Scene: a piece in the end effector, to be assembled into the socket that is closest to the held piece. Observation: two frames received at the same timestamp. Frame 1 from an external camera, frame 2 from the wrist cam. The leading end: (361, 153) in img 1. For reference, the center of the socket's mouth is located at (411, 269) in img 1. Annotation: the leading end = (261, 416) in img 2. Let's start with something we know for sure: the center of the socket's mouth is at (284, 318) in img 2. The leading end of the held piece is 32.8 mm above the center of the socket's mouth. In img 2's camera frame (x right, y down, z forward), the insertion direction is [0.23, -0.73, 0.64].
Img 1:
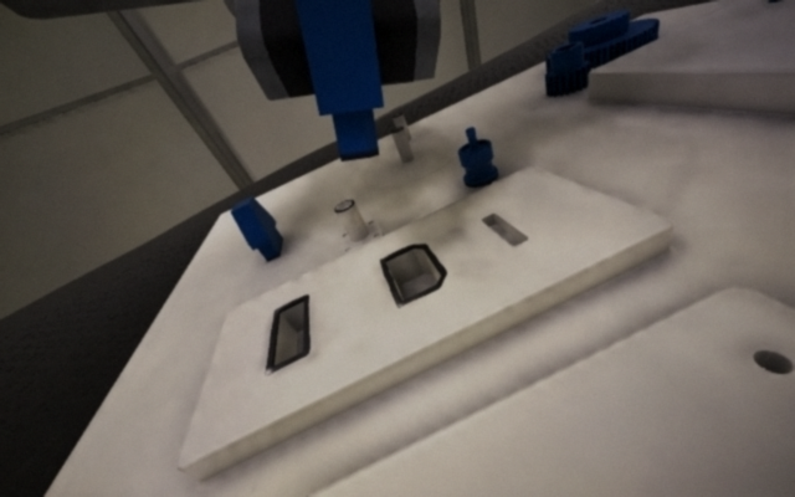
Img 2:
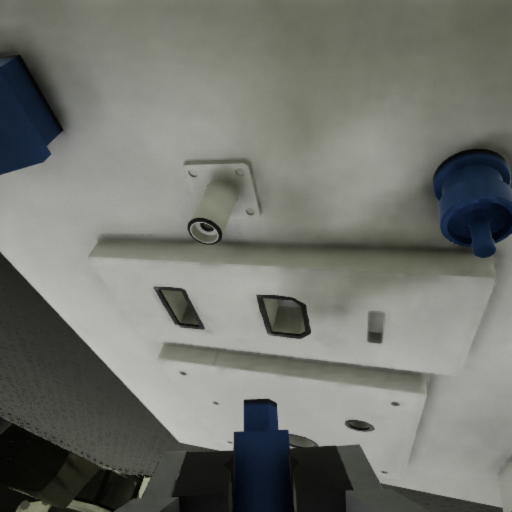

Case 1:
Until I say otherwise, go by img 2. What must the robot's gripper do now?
Tilt the piece's tail end 14 degrees left and 10 degrees away from the camera, pivoting on its leading end. Roll it 8 degrees counterclockwise, as seen from its tail end. Shift the piece 4.4 mm away from the camera. Then guide it straight in.
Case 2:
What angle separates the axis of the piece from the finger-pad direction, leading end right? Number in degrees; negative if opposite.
0
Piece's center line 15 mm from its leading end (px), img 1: (348, 78)
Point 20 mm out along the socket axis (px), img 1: (384, 208)
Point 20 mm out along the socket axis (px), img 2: (272, 377)
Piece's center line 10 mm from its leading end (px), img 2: (262, 457)
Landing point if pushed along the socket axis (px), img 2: (284, 310)
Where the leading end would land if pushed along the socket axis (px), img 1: (409, 260)
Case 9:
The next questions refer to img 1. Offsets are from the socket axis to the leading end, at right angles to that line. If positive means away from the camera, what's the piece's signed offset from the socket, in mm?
+4.5 mm
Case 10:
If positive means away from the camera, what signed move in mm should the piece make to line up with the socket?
-4.5 mm
